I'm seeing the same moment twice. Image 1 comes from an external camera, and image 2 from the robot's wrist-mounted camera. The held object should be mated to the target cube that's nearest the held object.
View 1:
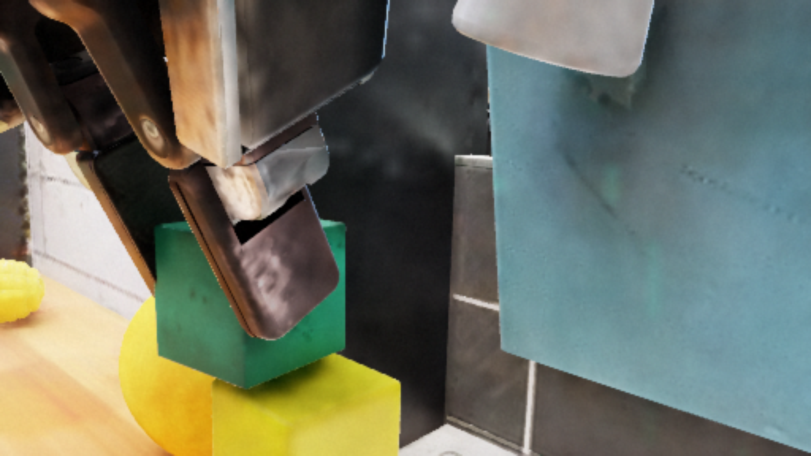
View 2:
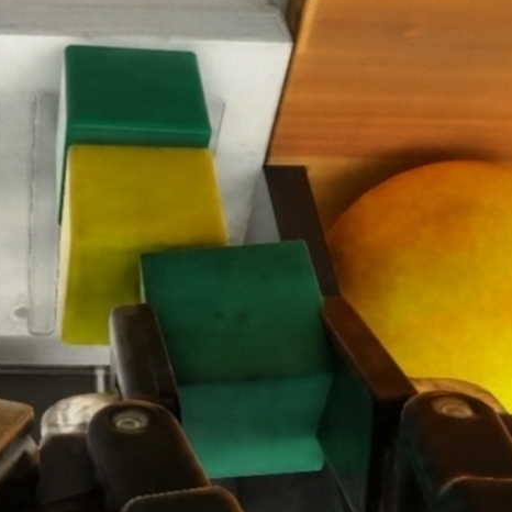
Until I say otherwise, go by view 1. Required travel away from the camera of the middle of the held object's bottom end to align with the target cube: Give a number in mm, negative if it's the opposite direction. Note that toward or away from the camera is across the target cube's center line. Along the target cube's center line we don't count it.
-9
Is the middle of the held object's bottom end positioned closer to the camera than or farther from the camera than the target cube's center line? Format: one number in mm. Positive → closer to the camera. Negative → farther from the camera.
-9
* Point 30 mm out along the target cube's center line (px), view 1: (308, 240)
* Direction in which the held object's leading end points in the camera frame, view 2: [-0.04, -0.73, 0.68]
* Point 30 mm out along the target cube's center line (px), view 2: (154, 434)
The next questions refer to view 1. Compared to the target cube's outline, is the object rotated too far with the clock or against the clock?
against
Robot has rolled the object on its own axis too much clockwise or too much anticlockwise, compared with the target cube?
anticlockwise
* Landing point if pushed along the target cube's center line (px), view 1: (253, 364)
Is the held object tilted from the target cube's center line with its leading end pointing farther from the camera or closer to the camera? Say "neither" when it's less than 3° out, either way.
neither
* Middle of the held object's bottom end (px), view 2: (218, 299)
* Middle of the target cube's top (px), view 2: (141, 301)
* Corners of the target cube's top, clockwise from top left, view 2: (70, 246), (230, 250), (204, 351), (61, 348)
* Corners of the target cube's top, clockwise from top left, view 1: (209, 376), (318, 343), (403, 379), (292, 423)
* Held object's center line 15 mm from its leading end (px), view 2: (231, 363)
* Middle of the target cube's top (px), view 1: (307, 377)
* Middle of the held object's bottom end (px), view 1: (253, 352)
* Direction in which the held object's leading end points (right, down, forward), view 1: [-0.02, 0.99, 0.17]
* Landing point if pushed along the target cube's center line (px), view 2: (217, 288)
